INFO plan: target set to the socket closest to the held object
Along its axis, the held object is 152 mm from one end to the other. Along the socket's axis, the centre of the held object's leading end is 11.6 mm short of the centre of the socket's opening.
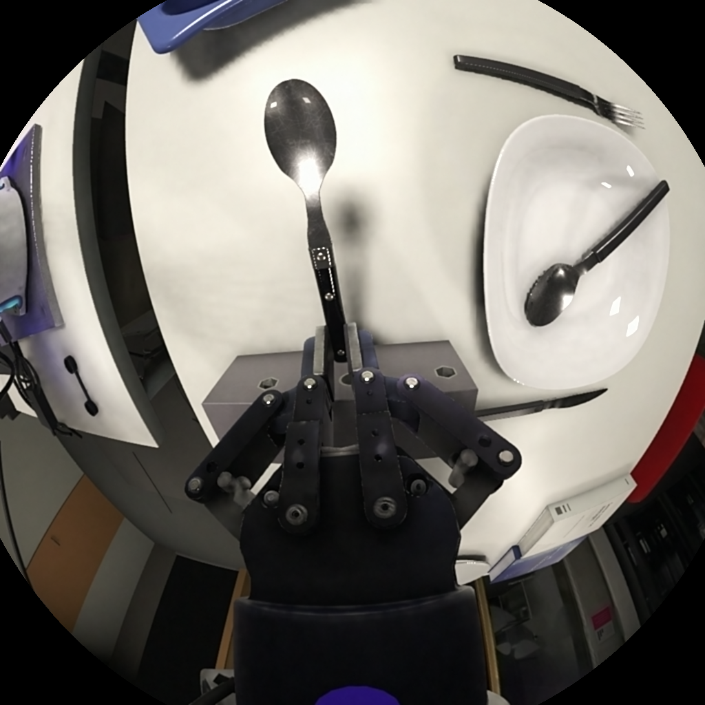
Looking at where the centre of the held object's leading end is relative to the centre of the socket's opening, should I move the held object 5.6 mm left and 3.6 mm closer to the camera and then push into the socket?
Not yet. That move goes the wrong way. Swing the held object's back end 2.5° right and 18.6° farther from the camera, pivoting on its leading end. Shift the held object 5.6 mm right and 3.6 mm closer to the camera. Then push it straight in.
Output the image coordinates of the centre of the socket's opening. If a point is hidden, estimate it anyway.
[354, 378]
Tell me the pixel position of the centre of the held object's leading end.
[343, 361]
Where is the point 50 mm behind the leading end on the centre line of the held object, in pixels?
[330, 295]
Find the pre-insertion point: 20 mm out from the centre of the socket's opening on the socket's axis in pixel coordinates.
[351, 351]
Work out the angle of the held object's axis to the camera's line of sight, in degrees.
42.2°
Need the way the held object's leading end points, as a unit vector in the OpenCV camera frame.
[0.11, 0.68, 0.72]
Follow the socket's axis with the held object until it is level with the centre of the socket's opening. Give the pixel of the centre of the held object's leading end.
[345, 376]
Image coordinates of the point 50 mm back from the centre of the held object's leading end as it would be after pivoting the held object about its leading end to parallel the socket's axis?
[333, 283]
